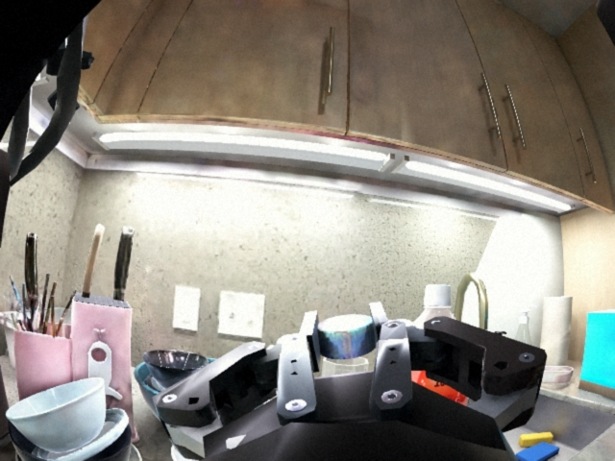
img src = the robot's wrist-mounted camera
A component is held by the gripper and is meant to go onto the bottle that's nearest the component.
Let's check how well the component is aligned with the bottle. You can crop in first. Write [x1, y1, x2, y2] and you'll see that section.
[300, 290, 410, 400]
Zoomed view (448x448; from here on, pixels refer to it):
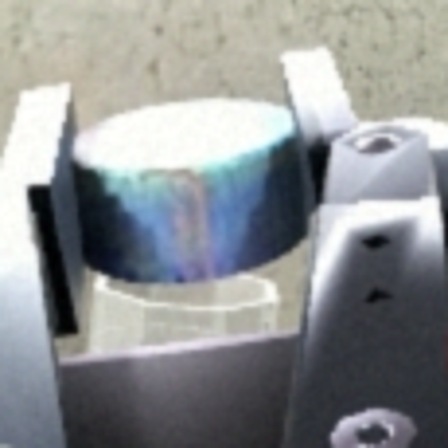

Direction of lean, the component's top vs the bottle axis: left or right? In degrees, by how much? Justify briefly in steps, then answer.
Bottom at [193, 236]
10 mm back along its center line: [186, 171]
If it were straight, that would be at [199, 168]
The difference has a component of 13.2 px left
At about 7.07 px/mm, that's 13.2 / 7.07 = 1.9 mm
Its top leans asin(1.9 / 10) = 11° that way, so its bottom points right
Final answer: left, 11°

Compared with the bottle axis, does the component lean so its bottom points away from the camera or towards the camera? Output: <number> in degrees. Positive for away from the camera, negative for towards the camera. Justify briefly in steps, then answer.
If it were straight, the component would be seen about 79° from end-on
It's seen about 68° from end-on
Its top leans 79 - 68 = 11° towards the camera, so its bottom points away from the camera
Final answer: 11

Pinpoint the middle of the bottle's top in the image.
[186, 285]

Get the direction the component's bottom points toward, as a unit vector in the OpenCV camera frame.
[0.14, 0.99, -0.04]

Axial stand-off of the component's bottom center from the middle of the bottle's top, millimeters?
8.2 mm
